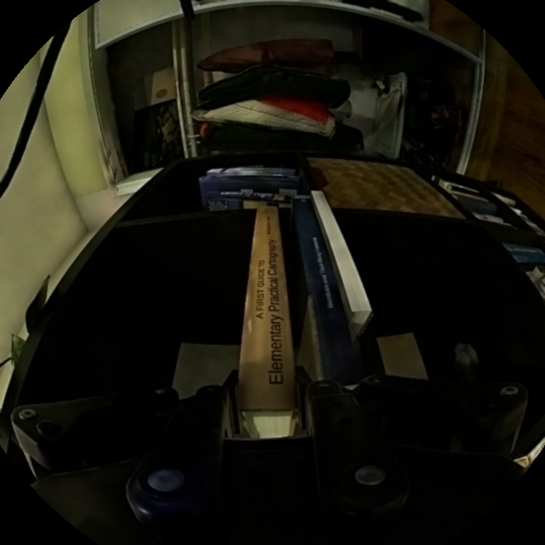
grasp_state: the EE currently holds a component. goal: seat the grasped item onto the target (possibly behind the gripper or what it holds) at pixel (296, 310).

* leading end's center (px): (283, 322)
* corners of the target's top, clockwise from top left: (291, 195), (320, 388), (296, 423), (288, 286)
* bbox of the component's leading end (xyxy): [277, 206, 298, 455]
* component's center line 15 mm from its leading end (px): (269, 323)
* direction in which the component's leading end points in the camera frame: [1.00, -0.04, -0.01]
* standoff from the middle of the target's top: 16.1 mm
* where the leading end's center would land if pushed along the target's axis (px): (298, 322)

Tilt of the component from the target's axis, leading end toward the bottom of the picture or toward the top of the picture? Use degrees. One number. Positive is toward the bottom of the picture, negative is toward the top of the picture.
-0.8

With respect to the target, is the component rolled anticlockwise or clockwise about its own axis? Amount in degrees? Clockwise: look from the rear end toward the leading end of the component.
9.3 deg anticlockwise

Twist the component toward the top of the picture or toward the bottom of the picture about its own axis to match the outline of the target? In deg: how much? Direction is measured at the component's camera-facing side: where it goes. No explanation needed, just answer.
9.3 deg down

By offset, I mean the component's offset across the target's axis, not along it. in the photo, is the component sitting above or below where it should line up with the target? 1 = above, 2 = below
2

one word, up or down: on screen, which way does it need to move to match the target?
up
